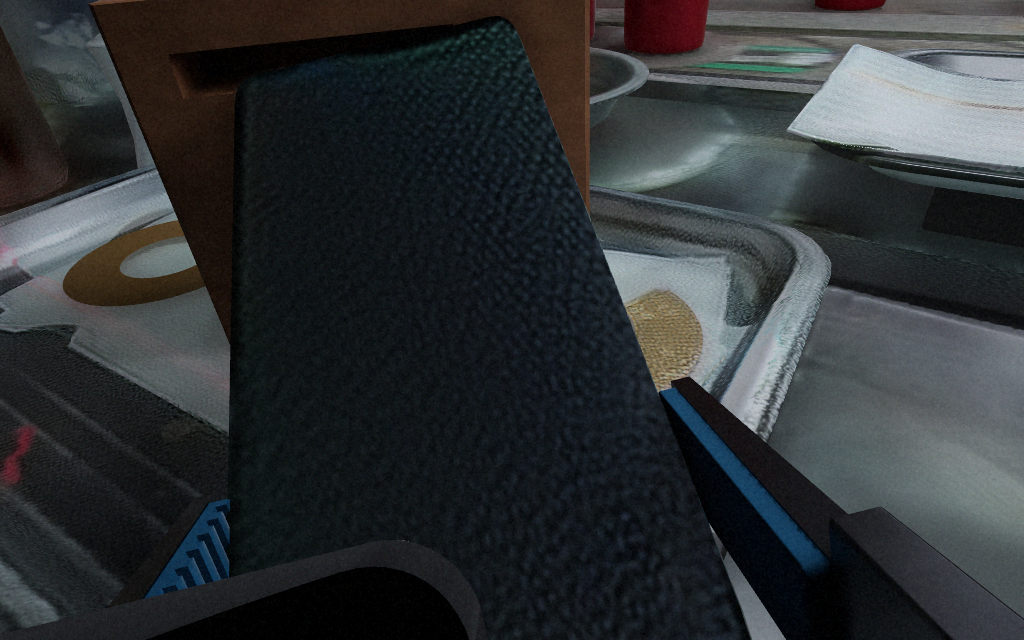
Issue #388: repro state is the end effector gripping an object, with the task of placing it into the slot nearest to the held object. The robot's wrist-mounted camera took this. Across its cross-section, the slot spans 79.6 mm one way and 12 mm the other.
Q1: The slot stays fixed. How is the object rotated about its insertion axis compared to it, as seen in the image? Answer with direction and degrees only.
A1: counterclockwise 7 degrees
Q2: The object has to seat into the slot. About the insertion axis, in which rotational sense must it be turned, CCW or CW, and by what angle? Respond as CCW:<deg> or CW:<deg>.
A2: CW:7
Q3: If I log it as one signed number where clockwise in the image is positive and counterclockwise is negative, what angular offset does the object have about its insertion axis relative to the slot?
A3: -7°
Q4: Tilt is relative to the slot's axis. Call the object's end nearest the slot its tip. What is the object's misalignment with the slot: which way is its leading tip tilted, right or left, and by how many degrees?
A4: Left, 3 degrees
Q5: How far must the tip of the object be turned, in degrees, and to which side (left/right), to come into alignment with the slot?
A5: 3 degrees, right
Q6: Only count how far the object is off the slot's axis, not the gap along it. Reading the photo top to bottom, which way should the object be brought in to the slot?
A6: Toward the bottom
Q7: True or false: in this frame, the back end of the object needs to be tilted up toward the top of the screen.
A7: True
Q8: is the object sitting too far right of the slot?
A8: yes
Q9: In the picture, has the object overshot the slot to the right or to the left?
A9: It has overshot to the right.
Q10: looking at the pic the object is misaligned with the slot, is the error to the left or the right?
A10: to the right
